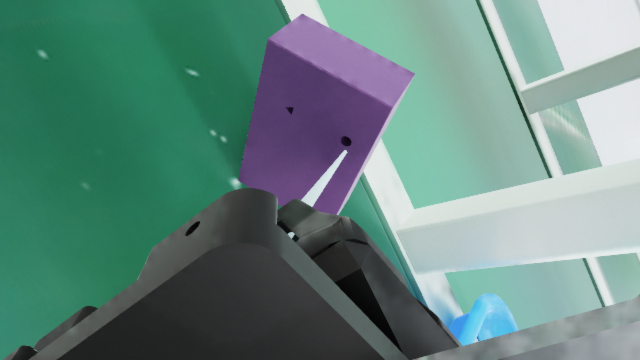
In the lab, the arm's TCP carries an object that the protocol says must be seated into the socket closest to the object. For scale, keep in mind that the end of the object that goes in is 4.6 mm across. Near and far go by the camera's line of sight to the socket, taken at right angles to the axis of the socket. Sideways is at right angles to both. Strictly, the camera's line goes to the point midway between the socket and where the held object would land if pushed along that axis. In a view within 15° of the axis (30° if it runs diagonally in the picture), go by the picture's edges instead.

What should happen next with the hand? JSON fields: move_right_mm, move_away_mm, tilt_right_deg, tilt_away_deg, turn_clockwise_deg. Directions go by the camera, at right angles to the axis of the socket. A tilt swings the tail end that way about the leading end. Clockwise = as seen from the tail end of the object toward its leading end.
{"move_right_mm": -2.4, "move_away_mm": 4.6, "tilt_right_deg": 1, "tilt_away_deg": -16, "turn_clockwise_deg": 0}
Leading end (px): (345, 151)
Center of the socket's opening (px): (345, 141)
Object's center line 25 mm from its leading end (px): (312, 196)
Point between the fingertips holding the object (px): (292, 218)
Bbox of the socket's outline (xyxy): [340, 136, 351, 146]
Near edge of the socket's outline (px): (348, 137)
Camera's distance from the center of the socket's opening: 18.8 cm
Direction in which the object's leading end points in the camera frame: [0.54, -0.72, 0.45]
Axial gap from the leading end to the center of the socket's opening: 10.3 mm
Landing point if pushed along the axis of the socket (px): (355, 137)
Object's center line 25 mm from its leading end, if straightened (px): (319, 188)
